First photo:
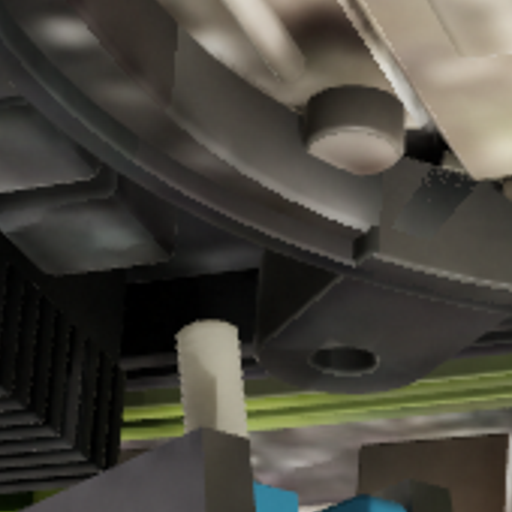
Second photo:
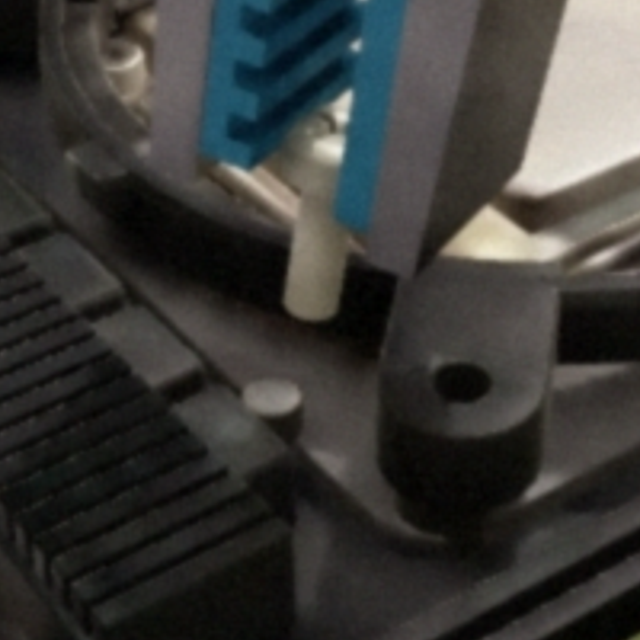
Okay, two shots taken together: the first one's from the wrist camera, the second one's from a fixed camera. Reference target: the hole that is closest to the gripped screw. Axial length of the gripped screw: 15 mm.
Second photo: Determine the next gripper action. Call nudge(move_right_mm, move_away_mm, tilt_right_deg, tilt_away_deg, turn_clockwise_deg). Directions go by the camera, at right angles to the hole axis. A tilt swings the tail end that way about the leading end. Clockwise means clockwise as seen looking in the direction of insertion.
nudge(10.7, -5.6, -9, -2, 0)

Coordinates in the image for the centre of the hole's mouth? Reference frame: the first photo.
[344, 361]

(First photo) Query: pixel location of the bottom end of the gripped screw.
[206, 329]

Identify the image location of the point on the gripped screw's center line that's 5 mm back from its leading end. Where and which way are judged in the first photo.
[213, 402]

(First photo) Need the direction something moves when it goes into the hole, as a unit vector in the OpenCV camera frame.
[0.10, -0.94, 0.34]

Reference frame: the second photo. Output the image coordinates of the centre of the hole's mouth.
[461, 381]

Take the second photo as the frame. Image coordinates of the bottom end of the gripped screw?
[309, 308]

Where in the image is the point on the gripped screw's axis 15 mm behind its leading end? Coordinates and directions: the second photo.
[339, 131]

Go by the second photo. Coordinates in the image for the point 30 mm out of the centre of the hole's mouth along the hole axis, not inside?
[473, 5]

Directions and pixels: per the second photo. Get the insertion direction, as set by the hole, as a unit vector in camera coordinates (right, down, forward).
[0.03, 0.82, 0.58]

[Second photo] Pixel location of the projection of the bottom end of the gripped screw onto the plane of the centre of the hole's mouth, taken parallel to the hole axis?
[310, 329]

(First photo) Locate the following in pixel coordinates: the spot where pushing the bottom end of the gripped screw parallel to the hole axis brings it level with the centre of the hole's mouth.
[208, 301]

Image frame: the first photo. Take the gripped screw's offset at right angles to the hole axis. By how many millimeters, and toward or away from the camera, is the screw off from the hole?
8.2 mm toward the camera.
